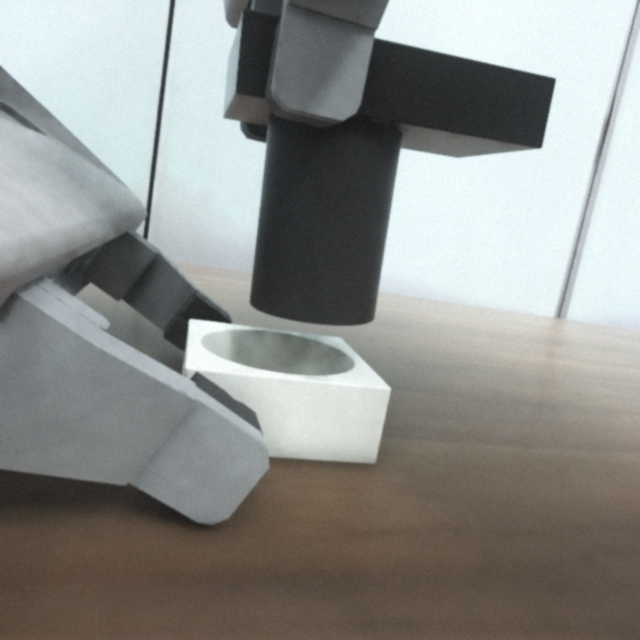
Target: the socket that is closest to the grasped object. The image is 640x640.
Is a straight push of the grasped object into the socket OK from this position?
Not yet. Tilt the grasped object's rear end 3 degrees right, pivoting on its lower end. Move the grasped object 7.2 mm left and 13.4 mm to the near side. Then push it straight in.
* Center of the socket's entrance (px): (278, 349)
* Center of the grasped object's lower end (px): (312, 310)
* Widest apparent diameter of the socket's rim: 156 px
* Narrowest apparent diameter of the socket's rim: 39 px
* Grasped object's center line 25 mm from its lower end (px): (323, 223)
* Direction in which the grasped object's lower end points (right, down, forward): [-0.13, 0.97, 0.20]
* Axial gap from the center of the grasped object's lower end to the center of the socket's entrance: 9.6 mm
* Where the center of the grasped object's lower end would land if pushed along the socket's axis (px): (306, 342)
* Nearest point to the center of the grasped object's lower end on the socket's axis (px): (284, 314)
